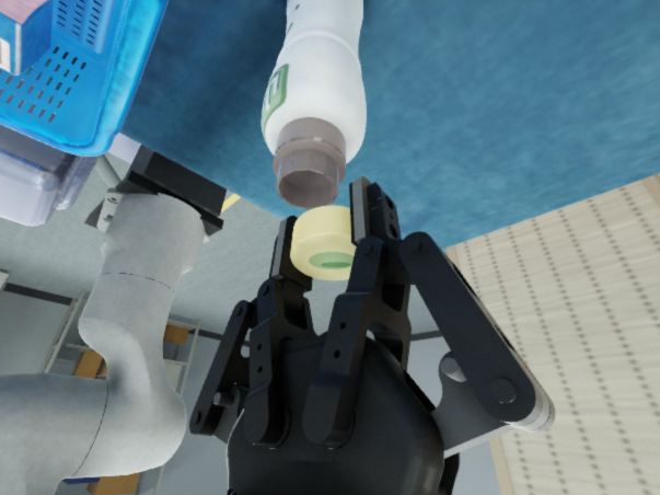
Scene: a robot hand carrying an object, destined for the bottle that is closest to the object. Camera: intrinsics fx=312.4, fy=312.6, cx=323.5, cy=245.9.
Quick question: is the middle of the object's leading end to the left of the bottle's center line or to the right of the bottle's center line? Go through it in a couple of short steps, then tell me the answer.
Leading end at (333, 231), bottle at (307, 190)
Gap along the axis ≈ 25.9 mm
Pushed straight on, it lands at (334, 191)
Its miss has a component of 27.8 px to the right
Scale that way ≈ 1.82 px/mm
Offset = 27.8 / 1.82 = 15.3 mm
So: right

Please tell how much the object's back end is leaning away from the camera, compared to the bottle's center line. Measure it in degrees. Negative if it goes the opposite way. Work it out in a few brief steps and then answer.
Leading end at (333, 231)
10 mm back along its center line: (332, 247)
If it were straight, that would be at (332, 248)
The difference has a component of 0.9 px nearer to the camera
At about 1.03 px/mm, that's 0.9 / 1.03 = 0.9 mm
Its back end leans asin(0.9 / 10) = 5° that way, so its leading end points further from the camera
So: -5

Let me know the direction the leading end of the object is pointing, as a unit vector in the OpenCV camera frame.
[0.04, -0.81, 0.58]

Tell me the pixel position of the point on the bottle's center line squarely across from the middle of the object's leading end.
(303, 230)

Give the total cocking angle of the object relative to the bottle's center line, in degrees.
5°
